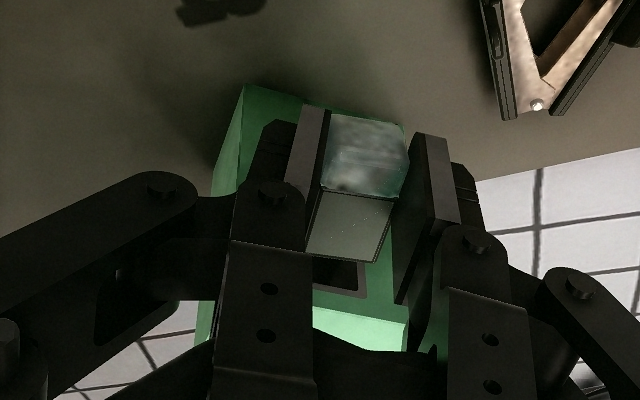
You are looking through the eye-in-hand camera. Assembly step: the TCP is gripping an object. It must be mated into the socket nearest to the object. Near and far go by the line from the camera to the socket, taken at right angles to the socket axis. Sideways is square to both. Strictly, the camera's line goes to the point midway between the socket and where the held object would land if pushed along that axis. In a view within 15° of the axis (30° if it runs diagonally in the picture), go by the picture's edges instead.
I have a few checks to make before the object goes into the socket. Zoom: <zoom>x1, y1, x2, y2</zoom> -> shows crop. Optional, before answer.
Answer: <zoom>210, 110, 430, 330</zoom>
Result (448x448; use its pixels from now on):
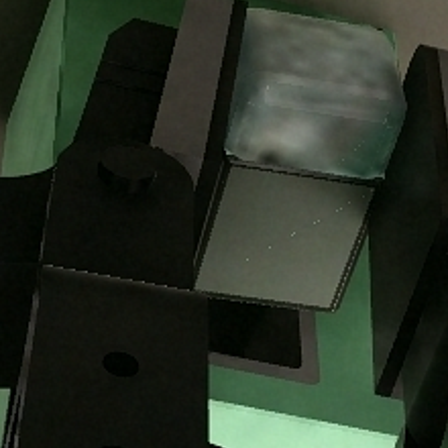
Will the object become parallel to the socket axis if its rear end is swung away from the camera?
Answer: no
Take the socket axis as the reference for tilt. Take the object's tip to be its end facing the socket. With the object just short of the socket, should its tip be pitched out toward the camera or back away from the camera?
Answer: Back away from the camera
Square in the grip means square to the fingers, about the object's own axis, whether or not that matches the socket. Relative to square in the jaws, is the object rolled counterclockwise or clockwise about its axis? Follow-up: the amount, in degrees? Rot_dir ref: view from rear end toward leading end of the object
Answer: counterclockwise, 9 degrees
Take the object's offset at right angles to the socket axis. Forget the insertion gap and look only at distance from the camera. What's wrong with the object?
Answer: Too far from the camera.
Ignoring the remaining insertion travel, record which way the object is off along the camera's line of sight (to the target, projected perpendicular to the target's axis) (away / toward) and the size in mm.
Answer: Away, 2.1 mm
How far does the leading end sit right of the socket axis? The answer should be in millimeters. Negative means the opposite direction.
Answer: +2.1
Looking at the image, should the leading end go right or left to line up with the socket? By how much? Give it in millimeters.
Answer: left, 2.1 mm
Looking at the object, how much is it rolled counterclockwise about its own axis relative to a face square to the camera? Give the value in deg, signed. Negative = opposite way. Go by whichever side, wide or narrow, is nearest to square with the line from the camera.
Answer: +16
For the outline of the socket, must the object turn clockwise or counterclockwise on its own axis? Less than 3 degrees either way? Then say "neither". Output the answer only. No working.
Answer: neither
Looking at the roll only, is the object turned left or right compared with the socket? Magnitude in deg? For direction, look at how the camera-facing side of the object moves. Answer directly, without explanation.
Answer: 0 degrees
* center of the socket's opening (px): [217, 292]
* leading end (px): [254, 260]
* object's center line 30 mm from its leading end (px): [318, 66]
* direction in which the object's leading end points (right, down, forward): [-0.23, 0.76, 0.61]
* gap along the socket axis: 6.0 mm
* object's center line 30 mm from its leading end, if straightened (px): [350, 92]
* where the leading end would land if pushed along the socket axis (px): [237, 290]
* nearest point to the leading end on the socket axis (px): [233, 262]
